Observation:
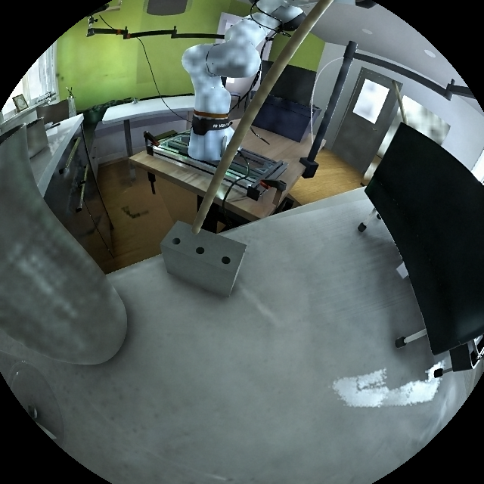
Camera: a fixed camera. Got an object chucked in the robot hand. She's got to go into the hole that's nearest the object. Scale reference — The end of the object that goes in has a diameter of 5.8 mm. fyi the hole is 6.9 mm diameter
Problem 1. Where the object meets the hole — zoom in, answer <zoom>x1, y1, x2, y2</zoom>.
<zoom>130, 190, 230, 290</zoom>
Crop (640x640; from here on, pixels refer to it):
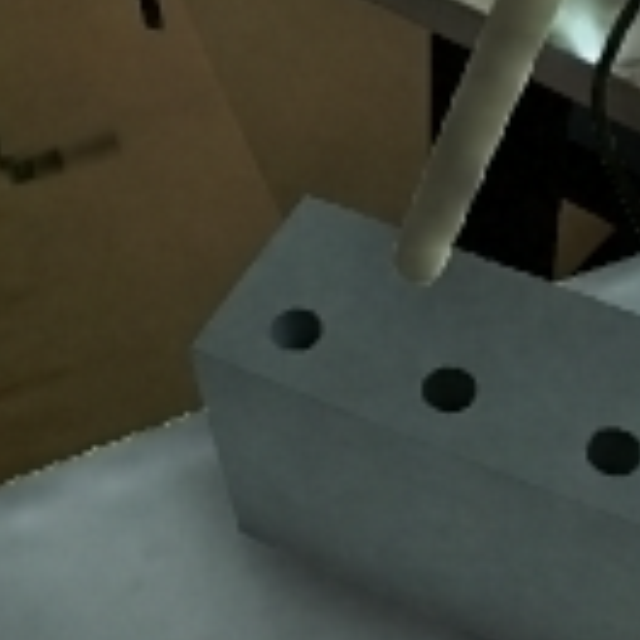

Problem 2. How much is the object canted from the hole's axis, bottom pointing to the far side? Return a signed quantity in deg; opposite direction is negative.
-5

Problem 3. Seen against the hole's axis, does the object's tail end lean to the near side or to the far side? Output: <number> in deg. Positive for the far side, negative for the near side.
5

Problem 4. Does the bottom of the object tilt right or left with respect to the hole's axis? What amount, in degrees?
17° left

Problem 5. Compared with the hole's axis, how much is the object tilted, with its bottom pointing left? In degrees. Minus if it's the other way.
17

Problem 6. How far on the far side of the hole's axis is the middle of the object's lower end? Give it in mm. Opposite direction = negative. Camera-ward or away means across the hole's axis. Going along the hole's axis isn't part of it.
1.0

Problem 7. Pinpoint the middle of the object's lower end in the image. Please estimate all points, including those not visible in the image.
[412, 271]

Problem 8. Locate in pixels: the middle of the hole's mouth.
[449, 389]

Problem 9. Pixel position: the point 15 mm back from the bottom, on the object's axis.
[455, 167]

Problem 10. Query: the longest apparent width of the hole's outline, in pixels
56

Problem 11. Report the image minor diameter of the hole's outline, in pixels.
46

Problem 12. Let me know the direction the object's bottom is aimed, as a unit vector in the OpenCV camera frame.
[-0.44, 0.67, 0.60]

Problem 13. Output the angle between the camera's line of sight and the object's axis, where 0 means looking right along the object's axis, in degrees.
49

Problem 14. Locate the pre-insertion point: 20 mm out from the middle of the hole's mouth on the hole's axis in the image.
[450, 280]

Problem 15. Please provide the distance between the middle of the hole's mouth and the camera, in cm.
14.8 cm

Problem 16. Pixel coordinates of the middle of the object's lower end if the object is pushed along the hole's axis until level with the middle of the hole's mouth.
[415, 383]

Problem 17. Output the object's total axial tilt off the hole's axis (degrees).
18
